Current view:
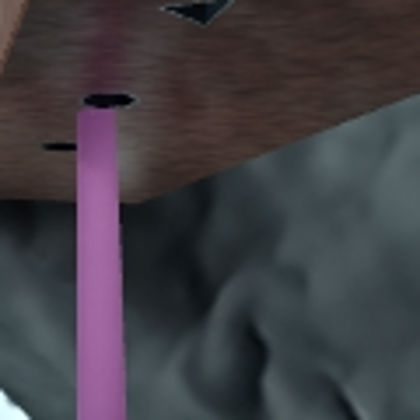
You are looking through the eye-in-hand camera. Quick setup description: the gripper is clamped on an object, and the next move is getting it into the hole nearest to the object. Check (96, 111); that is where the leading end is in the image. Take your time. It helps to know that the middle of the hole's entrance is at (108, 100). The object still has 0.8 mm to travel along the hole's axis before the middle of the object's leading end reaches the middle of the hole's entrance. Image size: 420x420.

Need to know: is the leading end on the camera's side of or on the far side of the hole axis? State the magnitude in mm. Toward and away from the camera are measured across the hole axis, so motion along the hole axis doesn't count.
far side, 2 mm

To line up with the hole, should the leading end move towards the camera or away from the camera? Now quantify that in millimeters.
towards, 2 mm

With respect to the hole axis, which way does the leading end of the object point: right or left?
left

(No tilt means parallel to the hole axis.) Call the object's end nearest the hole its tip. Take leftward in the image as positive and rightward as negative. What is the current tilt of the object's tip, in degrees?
3°

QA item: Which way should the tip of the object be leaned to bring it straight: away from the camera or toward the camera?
The tip should be leaned 4° away from the camera.

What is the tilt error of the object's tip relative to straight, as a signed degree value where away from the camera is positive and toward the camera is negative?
-4°

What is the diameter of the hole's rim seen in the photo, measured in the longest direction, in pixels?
53 px

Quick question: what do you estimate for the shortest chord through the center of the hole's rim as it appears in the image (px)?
14 px

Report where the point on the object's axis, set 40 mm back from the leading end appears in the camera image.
(101, 391)

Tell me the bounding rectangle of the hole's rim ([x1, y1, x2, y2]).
[82, 93, 135, 107]

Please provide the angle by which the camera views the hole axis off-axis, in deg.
75°

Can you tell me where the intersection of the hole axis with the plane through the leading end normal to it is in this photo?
(108, 107)

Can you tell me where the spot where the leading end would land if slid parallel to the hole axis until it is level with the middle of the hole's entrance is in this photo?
(96, 105)

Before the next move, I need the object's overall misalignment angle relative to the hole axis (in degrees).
5°

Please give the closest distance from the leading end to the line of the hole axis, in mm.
3 mm
